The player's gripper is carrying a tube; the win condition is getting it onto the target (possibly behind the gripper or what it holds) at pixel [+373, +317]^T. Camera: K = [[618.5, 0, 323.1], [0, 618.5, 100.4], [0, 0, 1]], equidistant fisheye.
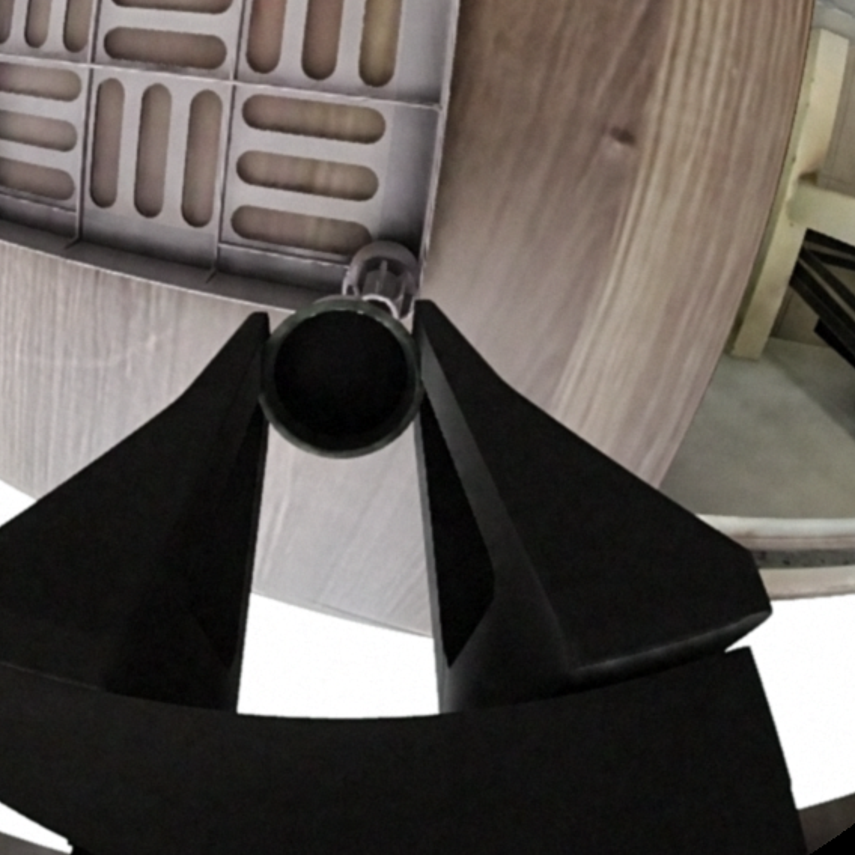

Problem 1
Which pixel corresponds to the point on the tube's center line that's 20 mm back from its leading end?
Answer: [341, 359]
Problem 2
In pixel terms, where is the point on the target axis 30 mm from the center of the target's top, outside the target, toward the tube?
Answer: [360, 362]
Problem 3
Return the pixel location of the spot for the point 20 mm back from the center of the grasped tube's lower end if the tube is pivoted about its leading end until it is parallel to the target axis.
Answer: [326, 382]
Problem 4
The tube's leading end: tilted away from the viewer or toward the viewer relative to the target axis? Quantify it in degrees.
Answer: 16° away
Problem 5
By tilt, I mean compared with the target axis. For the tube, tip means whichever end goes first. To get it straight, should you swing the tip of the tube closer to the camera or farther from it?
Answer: closer
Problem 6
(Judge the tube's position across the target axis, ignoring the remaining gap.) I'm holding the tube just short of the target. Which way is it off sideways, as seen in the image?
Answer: Left.
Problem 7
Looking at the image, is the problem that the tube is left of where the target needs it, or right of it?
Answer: It's left of it.
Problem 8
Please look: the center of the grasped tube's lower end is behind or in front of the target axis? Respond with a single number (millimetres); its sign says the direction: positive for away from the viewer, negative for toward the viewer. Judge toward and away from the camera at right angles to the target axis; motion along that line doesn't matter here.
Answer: -6
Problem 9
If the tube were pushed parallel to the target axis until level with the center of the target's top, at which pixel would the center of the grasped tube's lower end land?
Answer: [359, 293]
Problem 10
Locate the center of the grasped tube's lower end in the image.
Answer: [341, 342]
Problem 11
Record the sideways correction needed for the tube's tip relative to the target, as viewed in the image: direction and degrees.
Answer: Right, 4°
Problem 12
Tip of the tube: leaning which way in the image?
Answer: Left
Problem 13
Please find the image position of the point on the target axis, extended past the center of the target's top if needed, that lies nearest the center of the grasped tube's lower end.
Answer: [358, 370]
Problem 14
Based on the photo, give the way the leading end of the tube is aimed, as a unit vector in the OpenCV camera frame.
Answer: [0.03, 0.22, 0.97]
